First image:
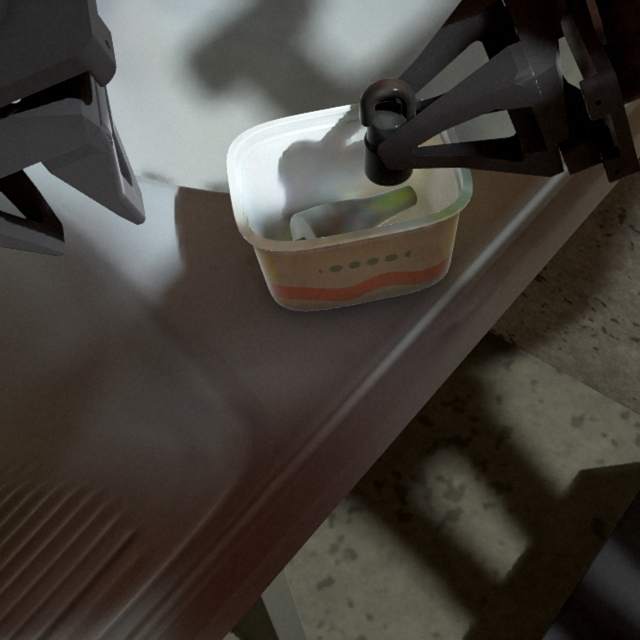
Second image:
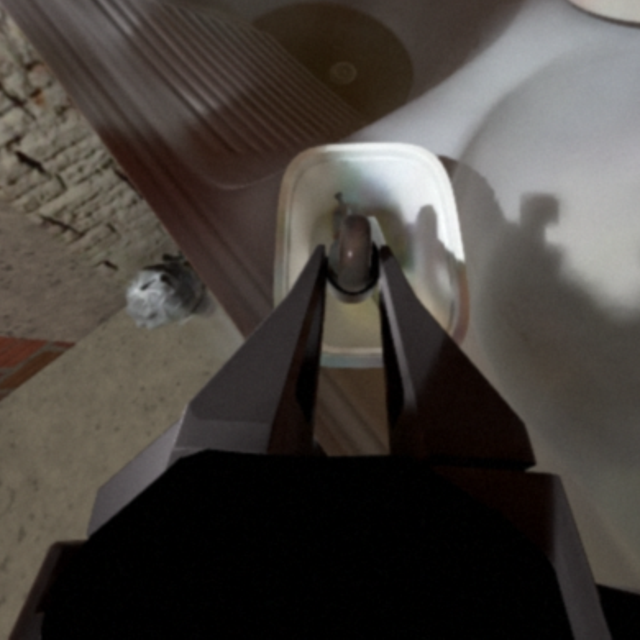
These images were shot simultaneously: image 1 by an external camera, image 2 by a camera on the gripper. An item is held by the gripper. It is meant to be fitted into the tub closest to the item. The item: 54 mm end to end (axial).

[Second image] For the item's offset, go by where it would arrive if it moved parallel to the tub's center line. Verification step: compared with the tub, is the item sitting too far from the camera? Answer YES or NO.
NO
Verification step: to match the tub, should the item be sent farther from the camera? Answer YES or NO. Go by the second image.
YES
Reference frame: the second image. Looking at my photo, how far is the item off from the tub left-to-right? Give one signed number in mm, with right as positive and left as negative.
-4.3 mm
